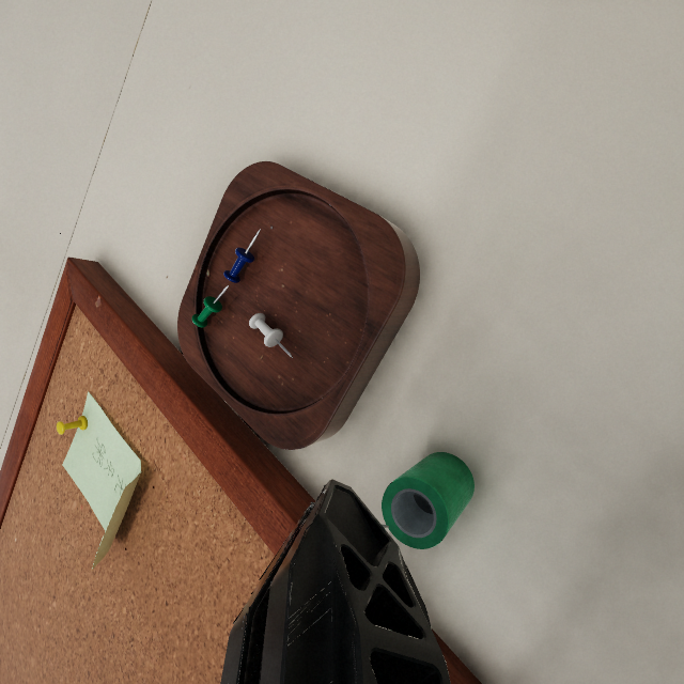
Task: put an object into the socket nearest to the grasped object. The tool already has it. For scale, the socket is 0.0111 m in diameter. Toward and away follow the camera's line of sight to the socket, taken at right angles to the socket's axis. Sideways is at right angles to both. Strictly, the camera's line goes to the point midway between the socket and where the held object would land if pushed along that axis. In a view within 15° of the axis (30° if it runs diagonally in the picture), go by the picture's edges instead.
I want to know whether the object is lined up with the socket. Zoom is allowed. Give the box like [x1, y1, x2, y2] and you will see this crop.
[350, 450, 490, 590]
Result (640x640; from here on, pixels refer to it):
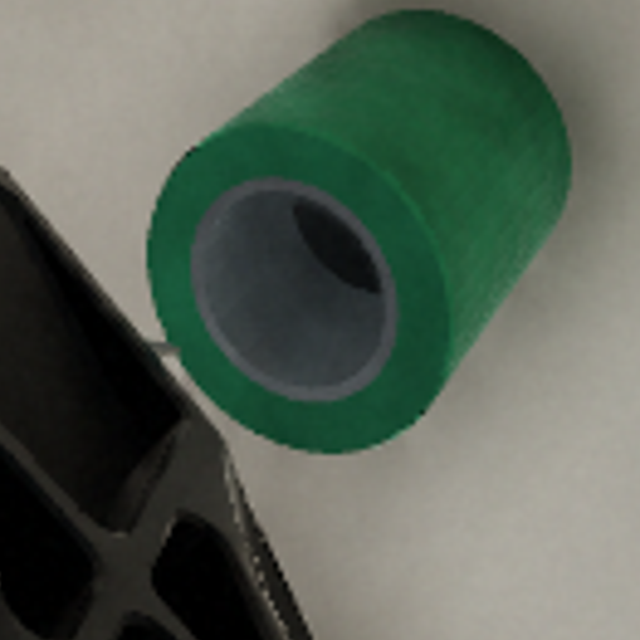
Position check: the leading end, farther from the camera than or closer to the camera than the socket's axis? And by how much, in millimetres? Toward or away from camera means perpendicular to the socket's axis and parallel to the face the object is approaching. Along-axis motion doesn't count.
6 mm farther
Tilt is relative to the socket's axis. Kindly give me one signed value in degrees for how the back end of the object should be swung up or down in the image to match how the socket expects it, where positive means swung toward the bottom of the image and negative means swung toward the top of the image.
+27.5°
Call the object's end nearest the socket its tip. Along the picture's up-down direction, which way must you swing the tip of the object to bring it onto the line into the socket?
Upward
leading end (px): (181, 350)
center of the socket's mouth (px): (291, 289)
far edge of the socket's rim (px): (232, 346)
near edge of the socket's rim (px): (352, 229)
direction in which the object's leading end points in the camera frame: [0.76, 0.30, 0.58]
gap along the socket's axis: 4 mm
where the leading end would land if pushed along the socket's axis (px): (210, 323)
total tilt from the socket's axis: 27.5°
